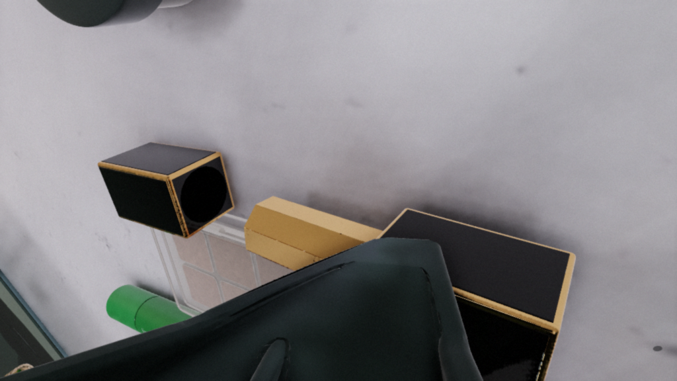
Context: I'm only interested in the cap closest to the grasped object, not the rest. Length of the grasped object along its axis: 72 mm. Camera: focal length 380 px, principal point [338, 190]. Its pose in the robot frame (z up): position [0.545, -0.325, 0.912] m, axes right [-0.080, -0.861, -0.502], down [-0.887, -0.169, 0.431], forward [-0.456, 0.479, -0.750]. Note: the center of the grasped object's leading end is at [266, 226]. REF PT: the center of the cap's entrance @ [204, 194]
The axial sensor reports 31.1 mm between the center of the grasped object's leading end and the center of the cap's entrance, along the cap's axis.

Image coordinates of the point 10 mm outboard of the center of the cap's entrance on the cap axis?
[226, 199]
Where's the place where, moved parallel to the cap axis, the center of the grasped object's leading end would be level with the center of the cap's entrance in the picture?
[191, 207]
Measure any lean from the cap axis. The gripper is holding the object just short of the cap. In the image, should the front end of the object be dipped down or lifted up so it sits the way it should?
down
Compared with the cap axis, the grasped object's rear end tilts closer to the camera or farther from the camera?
closer
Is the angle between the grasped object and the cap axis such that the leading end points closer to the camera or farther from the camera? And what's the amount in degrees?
2° farther
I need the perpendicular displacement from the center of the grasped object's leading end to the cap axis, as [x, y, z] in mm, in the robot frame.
[1.5, 0.0, -5.9]
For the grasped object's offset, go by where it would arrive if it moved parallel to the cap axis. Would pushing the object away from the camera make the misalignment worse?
No
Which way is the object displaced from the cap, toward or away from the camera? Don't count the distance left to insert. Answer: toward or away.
toward
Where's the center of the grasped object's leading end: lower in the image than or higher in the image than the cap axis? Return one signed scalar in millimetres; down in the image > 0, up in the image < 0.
5
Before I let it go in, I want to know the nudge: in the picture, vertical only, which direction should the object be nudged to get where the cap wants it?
Up
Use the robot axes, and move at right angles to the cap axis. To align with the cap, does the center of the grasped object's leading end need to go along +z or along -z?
-z
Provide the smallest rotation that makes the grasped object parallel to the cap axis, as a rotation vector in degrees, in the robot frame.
[4, 0, 3]
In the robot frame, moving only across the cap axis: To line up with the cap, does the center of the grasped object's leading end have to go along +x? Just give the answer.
yes
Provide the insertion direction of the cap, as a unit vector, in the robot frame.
[-0.02, 1.00, 0.00]
